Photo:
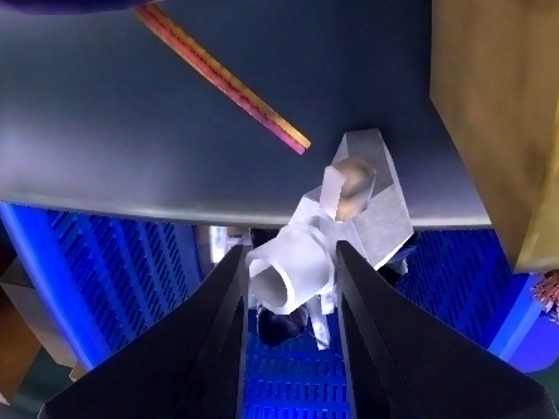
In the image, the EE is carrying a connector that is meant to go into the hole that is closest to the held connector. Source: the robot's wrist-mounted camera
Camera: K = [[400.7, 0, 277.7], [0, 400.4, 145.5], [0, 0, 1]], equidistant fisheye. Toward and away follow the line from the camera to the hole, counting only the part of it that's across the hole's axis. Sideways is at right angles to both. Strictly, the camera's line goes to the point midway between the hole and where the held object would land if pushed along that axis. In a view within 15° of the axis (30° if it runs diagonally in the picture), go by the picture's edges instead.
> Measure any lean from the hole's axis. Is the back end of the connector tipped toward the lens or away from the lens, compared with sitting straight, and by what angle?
Toward the lens, 4.8°

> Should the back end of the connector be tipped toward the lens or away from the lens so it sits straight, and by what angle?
Away from the lens, 4.8°

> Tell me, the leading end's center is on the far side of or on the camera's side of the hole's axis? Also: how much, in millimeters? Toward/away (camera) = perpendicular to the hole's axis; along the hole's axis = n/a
Camera's side, 12.9 mm
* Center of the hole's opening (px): [325, 247]
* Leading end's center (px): [308, 257]
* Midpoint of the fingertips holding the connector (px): [291, 258]
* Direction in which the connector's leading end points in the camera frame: [0.70, -0.25, 0.67]

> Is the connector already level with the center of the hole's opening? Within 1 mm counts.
No
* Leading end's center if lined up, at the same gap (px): [290, 270]
